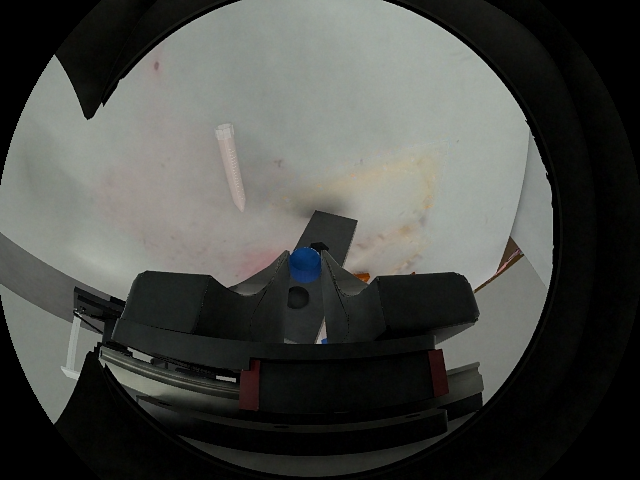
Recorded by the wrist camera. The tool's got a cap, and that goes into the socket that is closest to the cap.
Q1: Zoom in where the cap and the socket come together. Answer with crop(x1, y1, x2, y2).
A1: crop(260, 250, 360, 350)
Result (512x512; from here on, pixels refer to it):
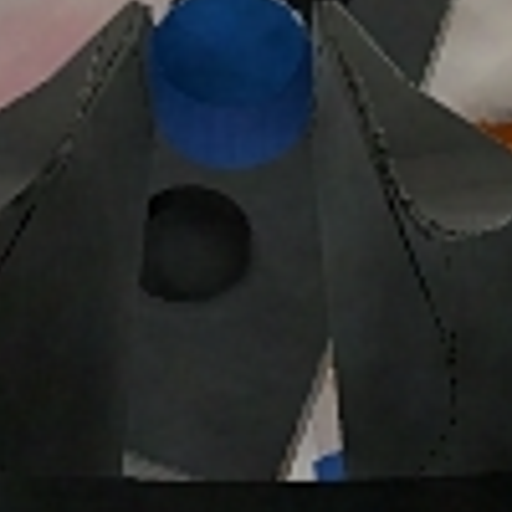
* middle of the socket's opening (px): [187, 243]
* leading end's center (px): [233, 99]
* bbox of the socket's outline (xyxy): [121, 185, 253, 303]
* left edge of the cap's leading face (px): [153, 109]
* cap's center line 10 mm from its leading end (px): [229, 55]
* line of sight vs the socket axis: 27°
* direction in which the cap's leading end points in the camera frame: [-0.01, 0.66, 0.75]
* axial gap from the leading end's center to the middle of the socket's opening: 56 mm
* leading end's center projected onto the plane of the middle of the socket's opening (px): [249, 275]
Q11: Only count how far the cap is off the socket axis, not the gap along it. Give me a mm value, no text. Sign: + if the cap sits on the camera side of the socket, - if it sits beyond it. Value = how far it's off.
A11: 8
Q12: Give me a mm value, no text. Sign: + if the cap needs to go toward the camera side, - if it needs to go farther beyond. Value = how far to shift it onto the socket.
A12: -8
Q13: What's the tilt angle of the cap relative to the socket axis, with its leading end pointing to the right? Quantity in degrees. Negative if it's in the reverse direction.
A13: 0
